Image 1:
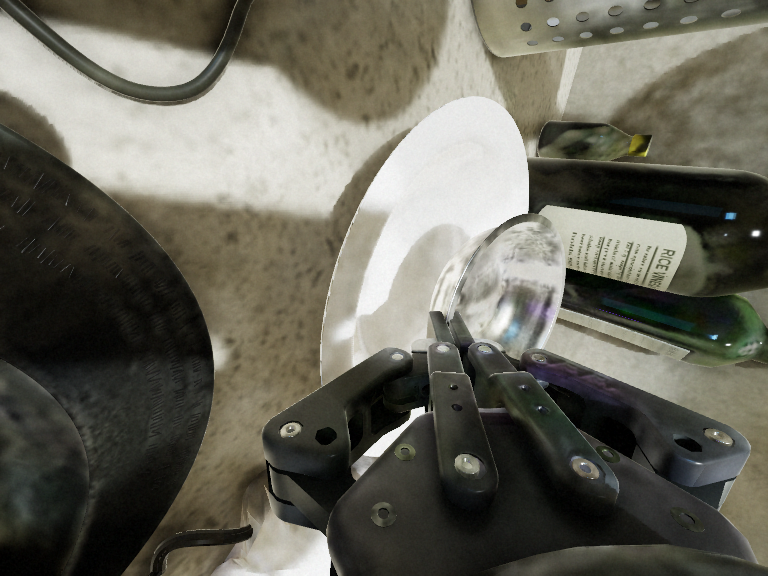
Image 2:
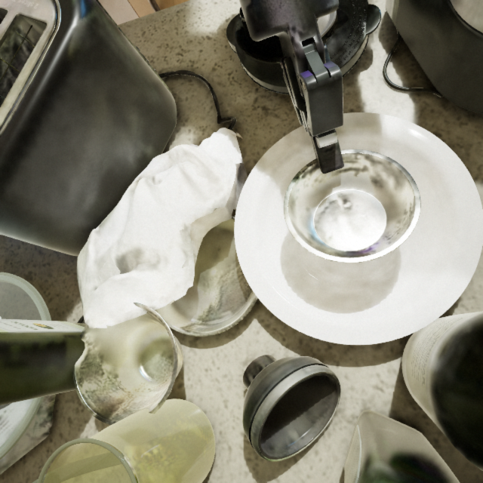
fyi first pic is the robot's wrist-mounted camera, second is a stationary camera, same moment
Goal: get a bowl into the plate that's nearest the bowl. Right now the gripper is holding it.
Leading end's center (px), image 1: [470, 298]
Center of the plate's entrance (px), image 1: [457, 294]
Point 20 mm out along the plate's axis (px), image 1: [485, 304]
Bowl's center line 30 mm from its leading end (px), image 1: [511, 313]
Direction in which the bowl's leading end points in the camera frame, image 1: [-0.58, -0.26, 0.77]
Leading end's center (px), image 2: [349, 219]
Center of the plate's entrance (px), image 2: [349, 221]
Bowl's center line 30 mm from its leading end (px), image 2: [349, 202]
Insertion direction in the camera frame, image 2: [0.27, 0.22, 0.94]
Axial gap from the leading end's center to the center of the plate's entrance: 9 mm
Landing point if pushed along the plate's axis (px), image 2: [349, 222]
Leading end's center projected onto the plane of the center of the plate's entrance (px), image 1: [458, 294]
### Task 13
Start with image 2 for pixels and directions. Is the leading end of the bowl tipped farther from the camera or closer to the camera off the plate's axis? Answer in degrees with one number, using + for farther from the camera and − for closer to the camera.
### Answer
-13.9
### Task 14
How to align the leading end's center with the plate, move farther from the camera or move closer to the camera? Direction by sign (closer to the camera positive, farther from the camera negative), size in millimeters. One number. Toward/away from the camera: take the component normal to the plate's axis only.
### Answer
-1
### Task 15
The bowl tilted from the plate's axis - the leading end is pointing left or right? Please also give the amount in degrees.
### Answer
Left, 1.0 deg
